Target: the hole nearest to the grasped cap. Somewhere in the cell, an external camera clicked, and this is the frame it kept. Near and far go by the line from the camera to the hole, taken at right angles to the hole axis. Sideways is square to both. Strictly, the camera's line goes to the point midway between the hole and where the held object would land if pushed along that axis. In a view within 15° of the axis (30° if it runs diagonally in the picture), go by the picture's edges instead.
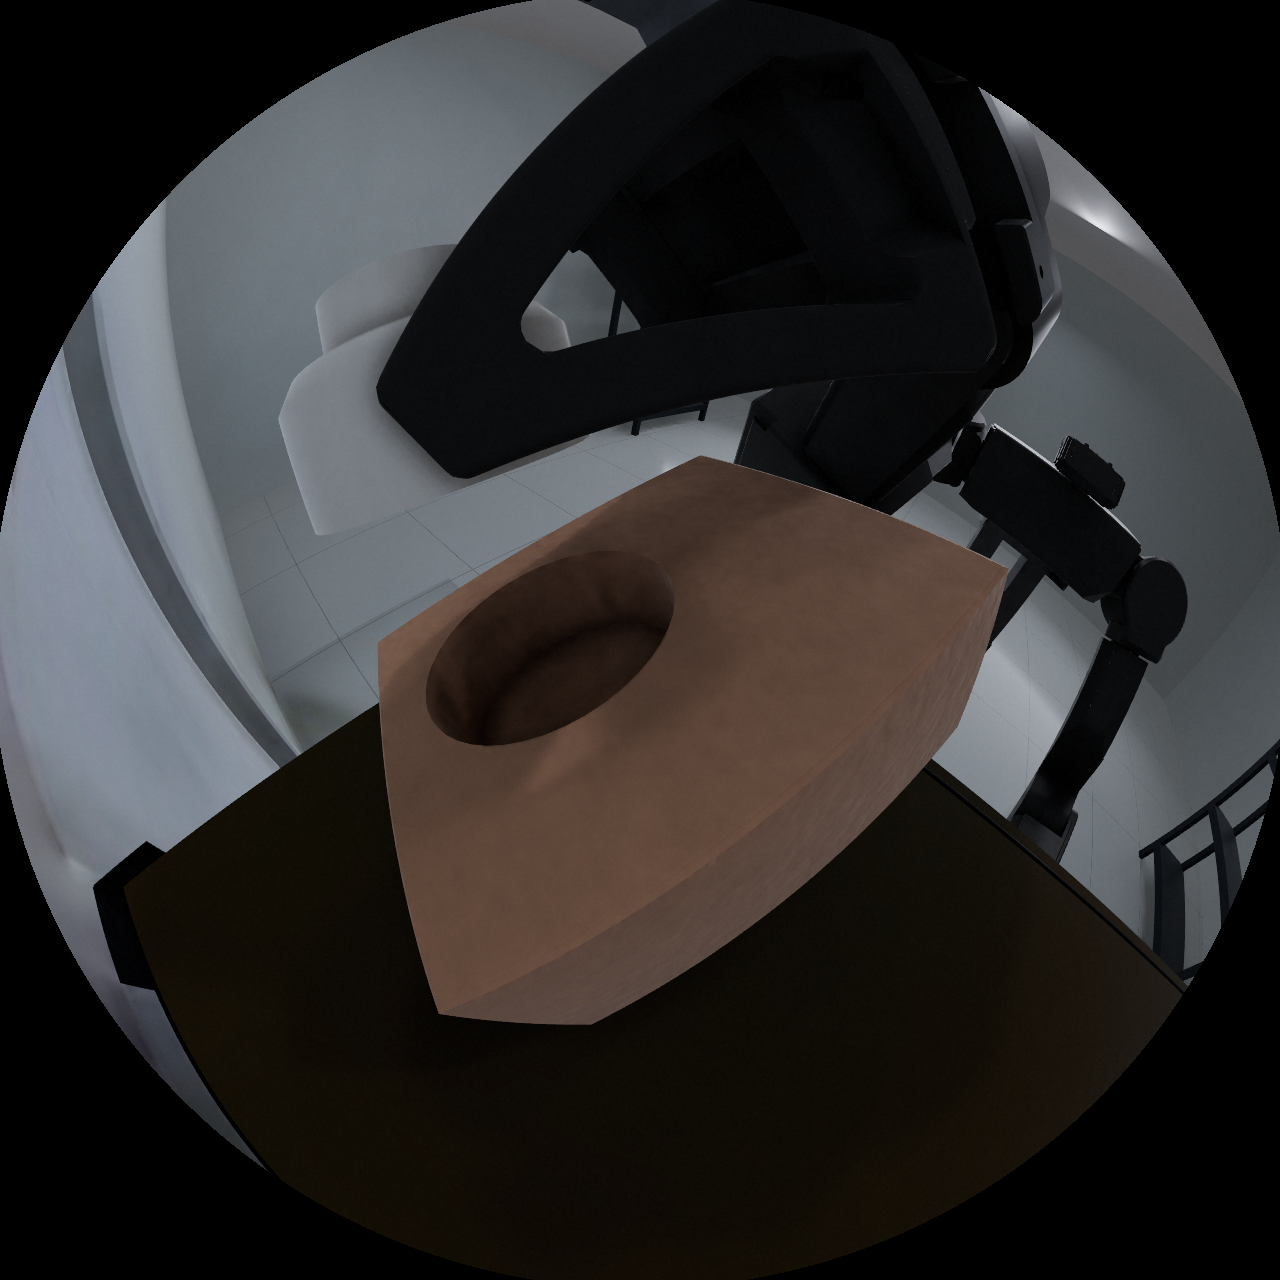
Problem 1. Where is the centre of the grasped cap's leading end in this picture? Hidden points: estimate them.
x=450, y=471
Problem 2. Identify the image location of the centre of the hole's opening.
x=540, y=631
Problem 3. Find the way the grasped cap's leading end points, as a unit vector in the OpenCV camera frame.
[0.17, 0.81, 0.56]
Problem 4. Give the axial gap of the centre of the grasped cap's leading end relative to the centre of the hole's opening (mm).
30 mm
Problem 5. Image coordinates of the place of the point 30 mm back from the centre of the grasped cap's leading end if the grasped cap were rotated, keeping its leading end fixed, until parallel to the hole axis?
x=372, y=309
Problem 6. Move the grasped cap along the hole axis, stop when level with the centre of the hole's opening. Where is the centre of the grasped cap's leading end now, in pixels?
x=528, y=611
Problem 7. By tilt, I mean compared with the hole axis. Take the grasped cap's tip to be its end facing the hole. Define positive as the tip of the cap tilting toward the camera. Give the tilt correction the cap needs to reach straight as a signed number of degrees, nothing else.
-3
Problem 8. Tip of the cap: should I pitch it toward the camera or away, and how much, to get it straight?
Away, 3°
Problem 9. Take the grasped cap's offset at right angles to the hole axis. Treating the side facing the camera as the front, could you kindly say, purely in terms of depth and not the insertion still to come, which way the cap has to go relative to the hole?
Toward the front
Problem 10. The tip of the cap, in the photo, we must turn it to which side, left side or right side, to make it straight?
right
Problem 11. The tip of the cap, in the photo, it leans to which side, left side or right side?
left
